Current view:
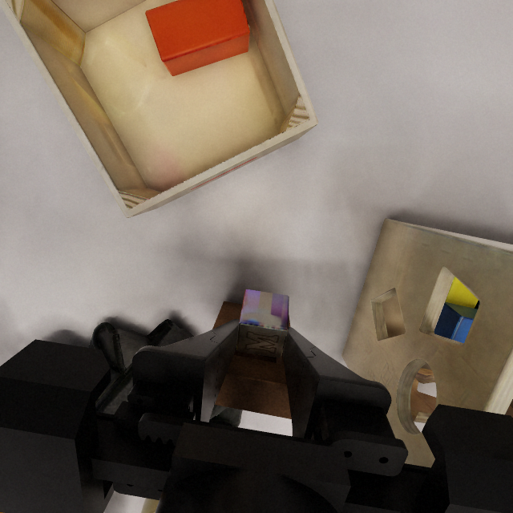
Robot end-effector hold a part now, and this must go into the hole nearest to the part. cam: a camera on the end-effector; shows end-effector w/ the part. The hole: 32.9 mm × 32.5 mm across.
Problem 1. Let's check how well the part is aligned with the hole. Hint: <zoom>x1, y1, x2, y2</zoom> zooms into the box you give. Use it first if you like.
<zoom>200, 280, 320, 400</zoom>
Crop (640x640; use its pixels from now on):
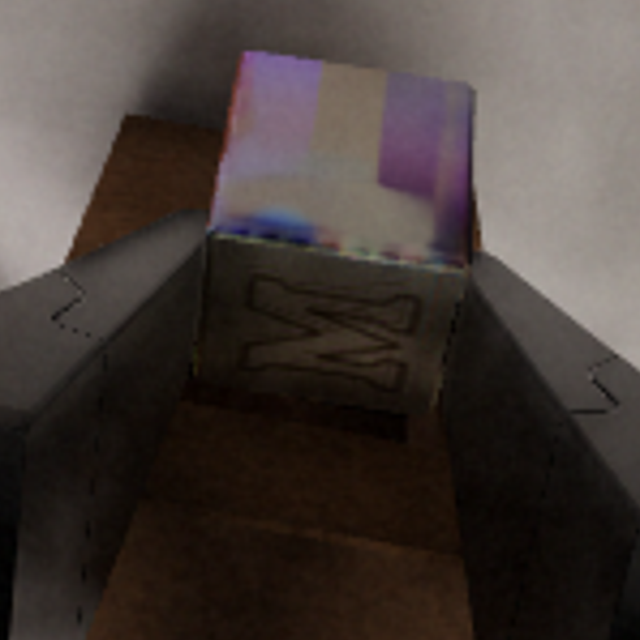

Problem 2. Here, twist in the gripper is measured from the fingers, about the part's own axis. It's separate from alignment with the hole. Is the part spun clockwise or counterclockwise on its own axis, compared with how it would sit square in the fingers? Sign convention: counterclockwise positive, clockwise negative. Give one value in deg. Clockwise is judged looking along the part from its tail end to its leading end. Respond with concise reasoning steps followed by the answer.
Across its leading end, its midline runs from (209, 286) to (436, 320)
Square in the fingers, that would run from (209, 285) to (436, 321)
So it's rolled about 1° counterclockwise
So: 1

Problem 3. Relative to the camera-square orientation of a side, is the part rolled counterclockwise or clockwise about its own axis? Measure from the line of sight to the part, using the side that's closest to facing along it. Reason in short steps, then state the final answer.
Across its leading end, its midline runs from (209, 286) to (436, 320)
Square to the camera, that would run from (210, 280) to (435, 326)
So it's rolled about 4° counterclockwise
So: Counterclockwise

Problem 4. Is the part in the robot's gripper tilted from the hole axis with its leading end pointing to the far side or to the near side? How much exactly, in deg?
Far side, 25 degrees

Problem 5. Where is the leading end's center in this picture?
(322, 303)

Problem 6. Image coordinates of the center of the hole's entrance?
(311, 351)

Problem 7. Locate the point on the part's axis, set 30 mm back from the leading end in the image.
(351, 151)

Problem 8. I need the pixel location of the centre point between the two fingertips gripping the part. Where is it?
(350, 258)

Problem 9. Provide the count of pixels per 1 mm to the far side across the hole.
4.1

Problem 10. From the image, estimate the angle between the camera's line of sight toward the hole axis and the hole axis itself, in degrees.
59 degrees

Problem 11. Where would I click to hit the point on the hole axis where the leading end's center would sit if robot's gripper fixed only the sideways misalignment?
(321, 302)

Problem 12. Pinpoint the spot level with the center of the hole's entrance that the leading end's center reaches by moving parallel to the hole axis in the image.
(312, 351)
